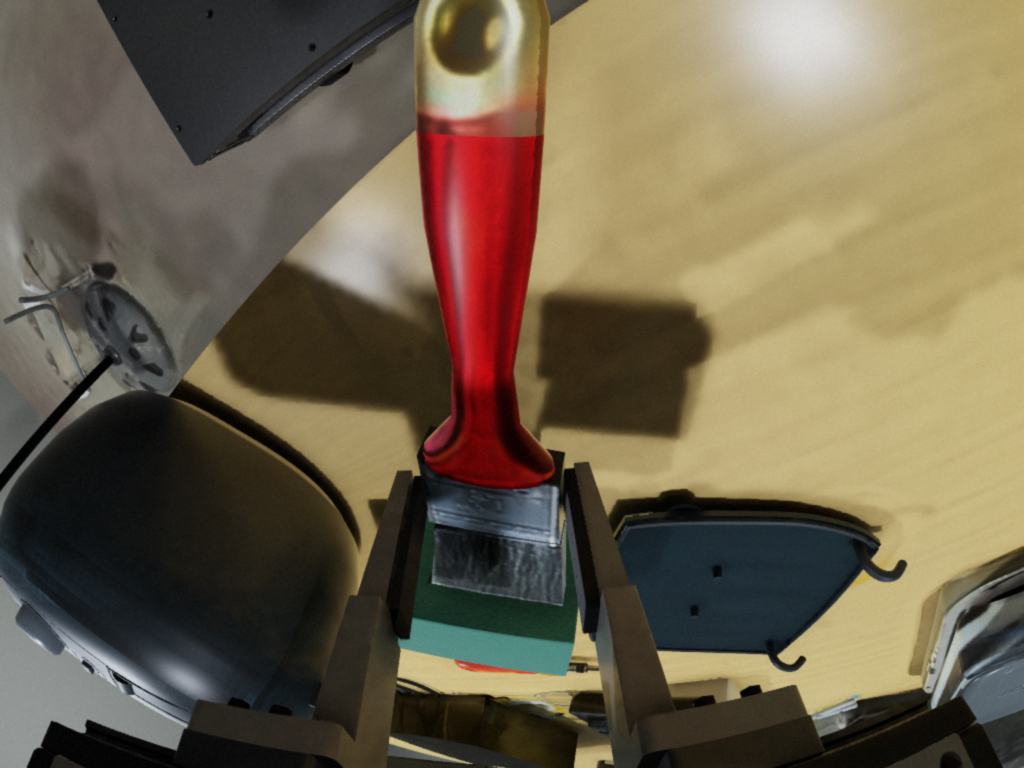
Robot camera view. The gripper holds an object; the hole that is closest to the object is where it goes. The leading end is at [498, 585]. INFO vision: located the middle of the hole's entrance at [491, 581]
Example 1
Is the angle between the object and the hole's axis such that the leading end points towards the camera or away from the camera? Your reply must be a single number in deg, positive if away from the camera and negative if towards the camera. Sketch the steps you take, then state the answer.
Leading end at [498, 585]
50 mm back along its center line: [491, 506]
If it were straight, that would be at [491, 505]
The difference has a component of 1.1 px towards the camera
At about 2.82 px/mm, that's 1.1 / 2.82 = 0.4 mm
Its tail end leans asin(0.4 / 50) = 0° that way
Answer: 0
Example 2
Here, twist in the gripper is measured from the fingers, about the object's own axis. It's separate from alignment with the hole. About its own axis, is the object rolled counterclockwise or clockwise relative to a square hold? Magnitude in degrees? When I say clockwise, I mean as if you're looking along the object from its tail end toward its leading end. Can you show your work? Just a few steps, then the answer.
Across its leading end, its midline runs from [434, 573] to [564, 595]
Square in the fingers, that would run from [432, 586] to [564, 582]
So it's rolled about 13° clockwise
Answer: Clockwise, 13 degrees
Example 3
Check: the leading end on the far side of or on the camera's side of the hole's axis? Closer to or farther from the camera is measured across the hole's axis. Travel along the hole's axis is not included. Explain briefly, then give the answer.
Leading end at [498, 585], hole at [491, 581]
Gap along the axis ≈ 18.1 mm
Pushed straight in, it lands at [500, 605]
Its miss has a component of 25.2 px towards the camera
Scale that way ≈ 2.2 px/mm
Offset = 25.2 / 2.2 = 11.5 mm
Answer: Camera's side
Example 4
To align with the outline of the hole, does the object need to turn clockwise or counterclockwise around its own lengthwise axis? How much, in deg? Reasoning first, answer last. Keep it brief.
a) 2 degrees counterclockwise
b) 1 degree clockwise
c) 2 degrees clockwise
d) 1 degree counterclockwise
Across its leading end, its midline runs from [434, 573] to [564, 595]
Matched to the hole, that would run from [434, 574] to [564, 593]
So it's rolled about 2° clockwise
Answer: a
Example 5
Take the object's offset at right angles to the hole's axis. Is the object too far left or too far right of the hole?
right
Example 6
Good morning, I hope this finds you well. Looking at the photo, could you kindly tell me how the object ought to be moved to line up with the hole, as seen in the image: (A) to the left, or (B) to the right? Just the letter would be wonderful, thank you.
A
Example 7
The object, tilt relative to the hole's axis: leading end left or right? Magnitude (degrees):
0 degrees
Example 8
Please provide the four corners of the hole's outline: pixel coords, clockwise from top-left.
[434, 558], [555, 576], [551, 602], [427, 583]
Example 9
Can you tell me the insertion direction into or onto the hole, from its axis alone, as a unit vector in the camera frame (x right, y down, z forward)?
[0.02, 0.76, 0.65]
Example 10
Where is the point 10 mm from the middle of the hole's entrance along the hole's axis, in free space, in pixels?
[489, 569]
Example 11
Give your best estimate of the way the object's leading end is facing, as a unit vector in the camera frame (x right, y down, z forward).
[0.02, 0.76, 0.65]
